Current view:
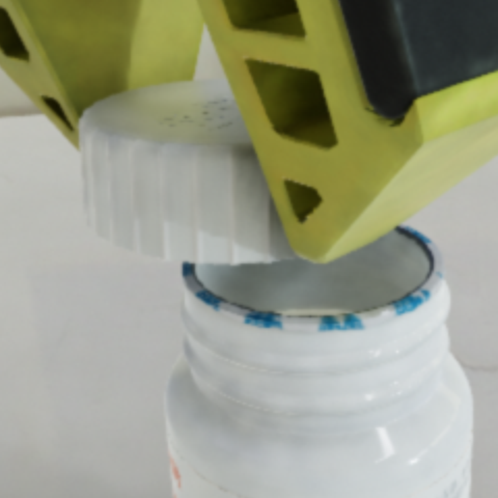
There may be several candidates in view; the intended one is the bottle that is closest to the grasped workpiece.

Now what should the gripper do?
Swing the grasped workpiece's rear end 2° to the left and 3° nearer to the camera, pivoting on its leading end. Move the grasped workpiece 11 mm to the right and 9 mm nearer to the camera. Then push it straight on.
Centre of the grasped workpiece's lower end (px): (228, 208)
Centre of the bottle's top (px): (309, 257)
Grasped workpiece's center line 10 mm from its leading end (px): (227, 142)
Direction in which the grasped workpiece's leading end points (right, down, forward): [0.04, 0.95, 0.30]
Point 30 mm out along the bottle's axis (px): (303, 41)
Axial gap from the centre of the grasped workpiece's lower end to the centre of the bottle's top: 4 mm
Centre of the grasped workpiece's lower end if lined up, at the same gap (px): (309, 229)
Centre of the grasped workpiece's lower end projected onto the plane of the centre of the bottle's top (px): (230, 234)
